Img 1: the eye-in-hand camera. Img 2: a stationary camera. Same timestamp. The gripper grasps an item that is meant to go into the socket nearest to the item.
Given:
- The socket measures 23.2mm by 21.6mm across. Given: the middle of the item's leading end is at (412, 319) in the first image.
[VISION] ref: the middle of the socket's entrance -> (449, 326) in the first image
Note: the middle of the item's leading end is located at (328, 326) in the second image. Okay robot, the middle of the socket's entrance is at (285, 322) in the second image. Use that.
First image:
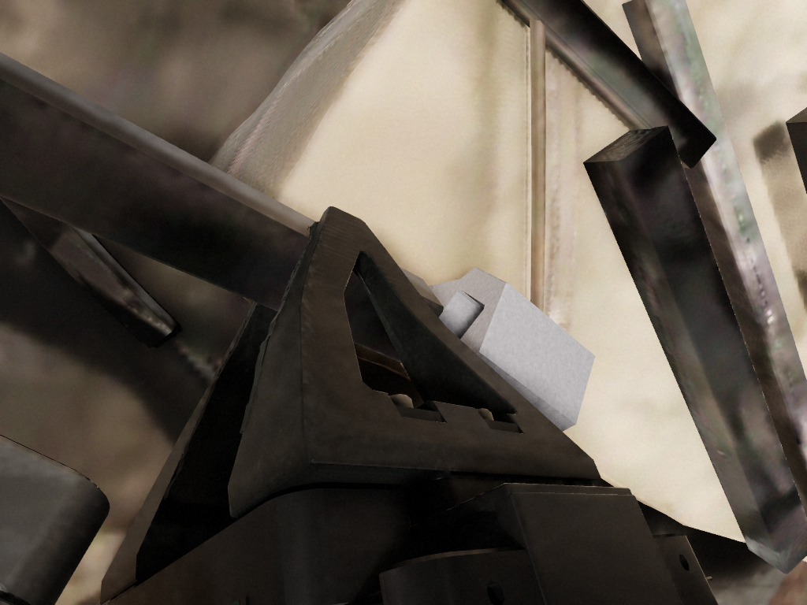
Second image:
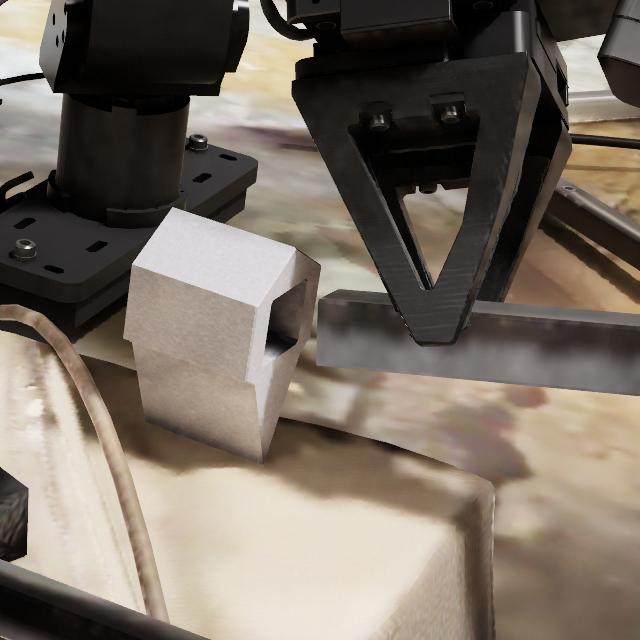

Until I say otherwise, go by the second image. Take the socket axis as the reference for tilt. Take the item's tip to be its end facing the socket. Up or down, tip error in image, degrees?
Down 13.1°

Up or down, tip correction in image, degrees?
Up 13.1°

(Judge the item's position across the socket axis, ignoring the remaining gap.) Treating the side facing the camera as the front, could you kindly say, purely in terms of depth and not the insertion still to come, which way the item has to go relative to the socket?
Toward the front

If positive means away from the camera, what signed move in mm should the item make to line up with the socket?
-4.3 mm

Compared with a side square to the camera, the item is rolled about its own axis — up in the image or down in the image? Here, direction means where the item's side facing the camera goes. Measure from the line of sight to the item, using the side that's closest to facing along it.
down

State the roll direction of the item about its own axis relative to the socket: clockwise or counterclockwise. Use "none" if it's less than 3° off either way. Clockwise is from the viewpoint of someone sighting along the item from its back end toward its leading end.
clockwise

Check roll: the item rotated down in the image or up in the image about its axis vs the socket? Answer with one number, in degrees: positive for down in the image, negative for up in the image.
-10.3

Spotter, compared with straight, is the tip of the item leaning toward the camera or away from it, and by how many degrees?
Toward the camera, 2.9°

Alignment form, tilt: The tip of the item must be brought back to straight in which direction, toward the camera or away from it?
The tip must be brought back 2.9° away from the camera.

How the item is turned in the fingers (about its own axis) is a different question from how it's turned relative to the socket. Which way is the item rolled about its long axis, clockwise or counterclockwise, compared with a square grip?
counterclockwise

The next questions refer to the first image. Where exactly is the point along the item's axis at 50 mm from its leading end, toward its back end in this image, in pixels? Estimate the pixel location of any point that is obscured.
(264, 249)

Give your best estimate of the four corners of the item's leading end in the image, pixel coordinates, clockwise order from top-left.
(421, 277), (445, 308), (403, 365), (384, 329)

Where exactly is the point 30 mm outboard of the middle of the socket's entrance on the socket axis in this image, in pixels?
(375, 270)

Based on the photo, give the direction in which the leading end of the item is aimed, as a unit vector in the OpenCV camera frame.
[0.77, 0.38, 0.52]

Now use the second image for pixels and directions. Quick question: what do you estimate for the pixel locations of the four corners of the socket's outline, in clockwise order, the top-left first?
(271, 301), (307, 277), (297, 343), (261, 368)

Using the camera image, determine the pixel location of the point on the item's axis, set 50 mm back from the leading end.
(494, 341)

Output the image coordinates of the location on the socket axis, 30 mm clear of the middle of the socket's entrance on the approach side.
(376, 354)

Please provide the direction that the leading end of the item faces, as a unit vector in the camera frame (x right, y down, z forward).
[-0.95, -0.08, 0.30]

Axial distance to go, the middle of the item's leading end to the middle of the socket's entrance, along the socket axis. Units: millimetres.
11.5 mm

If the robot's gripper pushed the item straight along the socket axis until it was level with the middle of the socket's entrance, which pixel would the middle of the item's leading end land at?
(293, 314)

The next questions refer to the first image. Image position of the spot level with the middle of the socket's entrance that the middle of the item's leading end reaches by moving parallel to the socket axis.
(440, 339)
